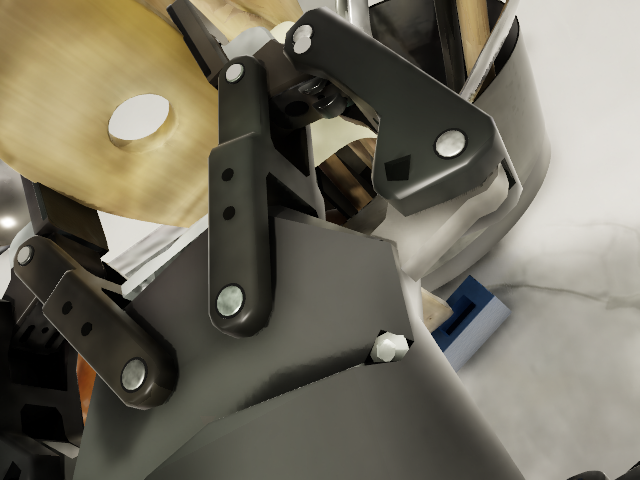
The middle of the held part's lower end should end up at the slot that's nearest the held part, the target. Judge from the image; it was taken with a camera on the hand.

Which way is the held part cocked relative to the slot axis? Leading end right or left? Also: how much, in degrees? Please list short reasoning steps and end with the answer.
Leading end at [436, 320]
50 mm back along its center line: [406, 300]
If it were straight, that would be at [406, 301]
The difference has a component of 0.5 px left
At about 1.66 px/mm, that's 0.5 / 1.66 = 0.3 mm
Its rear end leans asin(0.3 / 50) = 0° that way
So: 0°

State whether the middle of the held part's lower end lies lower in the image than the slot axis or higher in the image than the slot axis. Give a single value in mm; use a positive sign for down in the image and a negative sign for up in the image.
+2.3

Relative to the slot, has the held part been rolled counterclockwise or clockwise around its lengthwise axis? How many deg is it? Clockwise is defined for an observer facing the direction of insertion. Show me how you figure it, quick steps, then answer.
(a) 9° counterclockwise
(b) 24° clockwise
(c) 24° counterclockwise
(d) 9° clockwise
Across its leading end, its midline runs from [423, 331] to [450, 309]
Matched to the slot, that would run from [425, 333] to [448, 307]
So it's rolled about 9° clockwise
So: d
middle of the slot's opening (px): [455, 315]
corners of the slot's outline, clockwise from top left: [463, 294], [476, 305], [447, 337], [435, 325]
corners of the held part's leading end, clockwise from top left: [420, 326], [446, 304], [454, 314], [427, 336]
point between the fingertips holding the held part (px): [117, 85]
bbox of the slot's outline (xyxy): [435, 294, 476, 337]
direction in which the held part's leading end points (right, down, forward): [0.51, 0.33, 0.80]
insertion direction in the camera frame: [0.50, 0.33, 0.80]
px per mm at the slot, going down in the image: 1.5
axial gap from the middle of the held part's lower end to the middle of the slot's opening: 3.4 mm
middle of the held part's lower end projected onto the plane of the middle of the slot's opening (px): [438, 321]
